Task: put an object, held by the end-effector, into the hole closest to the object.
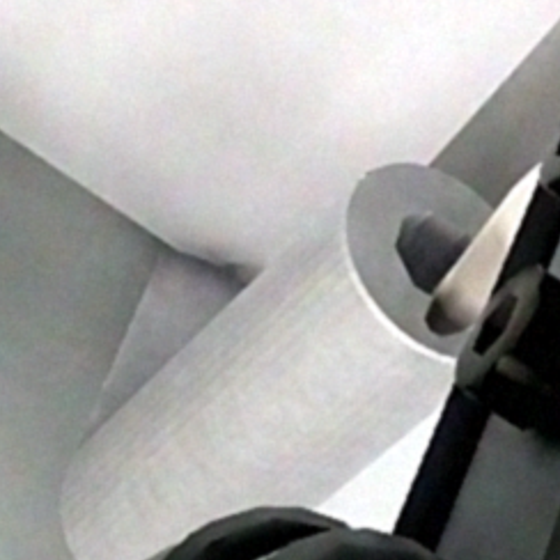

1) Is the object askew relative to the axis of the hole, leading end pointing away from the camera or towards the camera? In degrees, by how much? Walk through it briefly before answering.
If it were straight, the object would be seen about 48° from end-on
It's seen about 48° from end-on
Its rear end leans 48 - 48 = 0°
So: 0°

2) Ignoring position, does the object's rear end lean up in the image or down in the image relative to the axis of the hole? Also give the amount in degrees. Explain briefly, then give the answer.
Leading end at (438, 322)
10 mm back along its center line: (510, 257)
If it were straight, that would be at (511, 259)
The difference has a component of 1.9 px up in the image
At about 12.62 px/mm, that's 1.9 / 12.62 = 0.2 mm
Its rear end leans asin(0.2 / 10) = 1° that way, so its leading end points down in the image
So: 1° up

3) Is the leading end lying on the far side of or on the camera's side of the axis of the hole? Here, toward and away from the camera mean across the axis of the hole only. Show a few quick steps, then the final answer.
Leading end at (438, 322), hole at (441, 258)
Gap along the axis ≈ 1.4 mm
Pushed straight in, it lands at (428, 330)
Its miss has a component of 56.7 px towards the camera
Scale that way ≈ 8.13 px/mm
Offset = 56.7 / 8.13 = 7.0 mm
So: Camera's side

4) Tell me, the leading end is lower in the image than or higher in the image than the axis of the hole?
Lower
